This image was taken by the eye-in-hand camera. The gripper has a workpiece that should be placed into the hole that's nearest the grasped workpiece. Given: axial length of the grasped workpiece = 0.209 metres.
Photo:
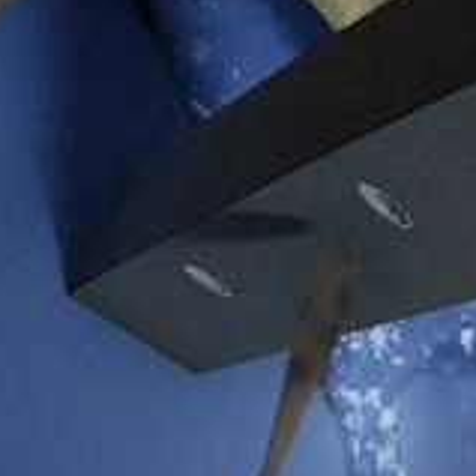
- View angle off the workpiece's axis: 55°
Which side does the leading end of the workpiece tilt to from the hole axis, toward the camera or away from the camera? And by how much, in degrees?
Away, 1°
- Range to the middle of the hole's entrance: 14.3 cm
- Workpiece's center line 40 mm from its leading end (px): [277, 452]
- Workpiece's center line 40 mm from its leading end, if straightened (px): [277, 453]
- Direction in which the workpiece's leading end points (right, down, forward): [0.32, -0.88, 0.36]
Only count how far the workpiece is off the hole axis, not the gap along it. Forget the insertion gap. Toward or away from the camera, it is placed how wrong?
Too far away from the camera
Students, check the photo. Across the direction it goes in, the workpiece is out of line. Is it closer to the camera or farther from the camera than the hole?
Farther
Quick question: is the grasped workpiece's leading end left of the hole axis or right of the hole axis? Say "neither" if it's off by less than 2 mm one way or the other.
Left
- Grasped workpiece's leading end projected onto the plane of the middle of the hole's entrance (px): [354, 220]
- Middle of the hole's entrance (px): [385, 206]
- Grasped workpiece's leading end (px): [347, 241]
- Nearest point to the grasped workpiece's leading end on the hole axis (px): [379, 228]
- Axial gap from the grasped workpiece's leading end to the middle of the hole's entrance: 4.6 mm
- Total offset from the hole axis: 7.9 mm
